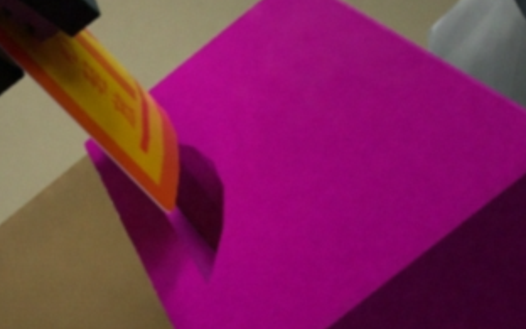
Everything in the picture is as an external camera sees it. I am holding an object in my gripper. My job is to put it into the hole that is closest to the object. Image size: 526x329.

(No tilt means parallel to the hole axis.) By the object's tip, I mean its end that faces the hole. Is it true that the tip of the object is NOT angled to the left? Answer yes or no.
yes
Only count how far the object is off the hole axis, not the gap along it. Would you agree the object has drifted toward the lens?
No
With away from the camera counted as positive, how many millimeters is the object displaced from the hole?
10 mm
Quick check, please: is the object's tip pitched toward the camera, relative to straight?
No
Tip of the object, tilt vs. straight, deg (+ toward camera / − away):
-2°
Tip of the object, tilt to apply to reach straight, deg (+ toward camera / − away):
2°
